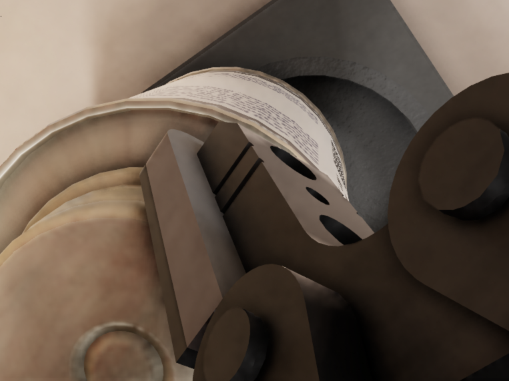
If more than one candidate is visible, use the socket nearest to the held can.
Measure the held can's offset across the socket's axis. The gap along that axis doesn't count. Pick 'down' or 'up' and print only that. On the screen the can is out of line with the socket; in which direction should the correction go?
down
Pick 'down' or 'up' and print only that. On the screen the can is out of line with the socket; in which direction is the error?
up
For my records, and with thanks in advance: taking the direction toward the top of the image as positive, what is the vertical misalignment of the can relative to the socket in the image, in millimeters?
+5.9 mm
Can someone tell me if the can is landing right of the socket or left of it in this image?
It's landing left of it.
